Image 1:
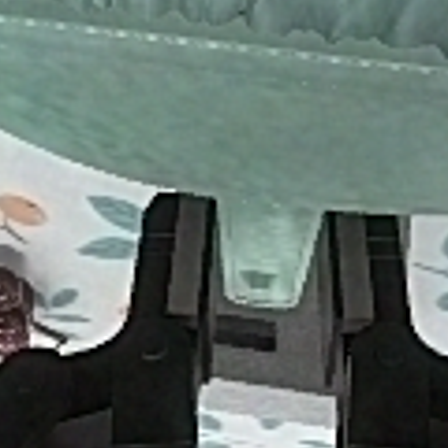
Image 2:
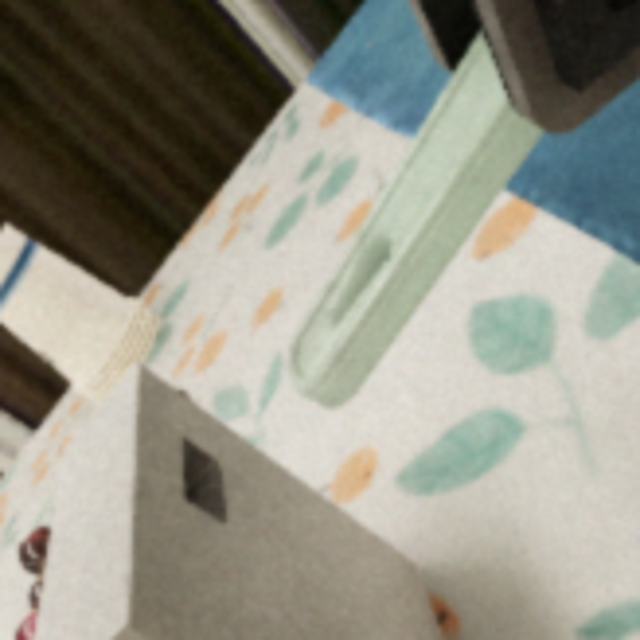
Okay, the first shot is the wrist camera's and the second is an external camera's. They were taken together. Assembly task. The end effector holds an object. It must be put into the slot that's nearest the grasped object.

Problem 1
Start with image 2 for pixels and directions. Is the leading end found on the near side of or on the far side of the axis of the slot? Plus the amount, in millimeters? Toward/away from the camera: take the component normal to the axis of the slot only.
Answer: Near side, 3.7 mm
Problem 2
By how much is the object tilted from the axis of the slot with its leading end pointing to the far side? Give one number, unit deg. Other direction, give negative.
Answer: +5.3
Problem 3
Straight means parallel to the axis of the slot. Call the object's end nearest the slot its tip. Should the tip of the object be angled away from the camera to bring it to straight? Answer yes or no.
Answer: no
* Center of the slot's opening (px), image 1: (242,332)
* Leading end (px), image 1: (262,292)
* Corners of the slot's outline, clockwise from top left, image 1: (209,311), (279,322), (275,353), (203,342)
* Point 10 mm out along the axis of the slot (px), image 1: (243,318)
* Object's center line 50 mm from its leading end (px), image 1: (273,229)
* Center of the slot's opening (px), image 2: (204,479)
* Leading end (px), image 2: (306,389)
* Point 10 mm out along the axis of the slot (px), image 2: (238,444)
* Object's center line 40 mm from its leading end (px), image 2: (457,167)
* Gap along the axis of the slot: 27.7 mm
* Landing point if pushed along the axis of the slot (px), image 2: (205,492)
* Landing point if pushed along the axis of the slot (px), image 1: (256,334)
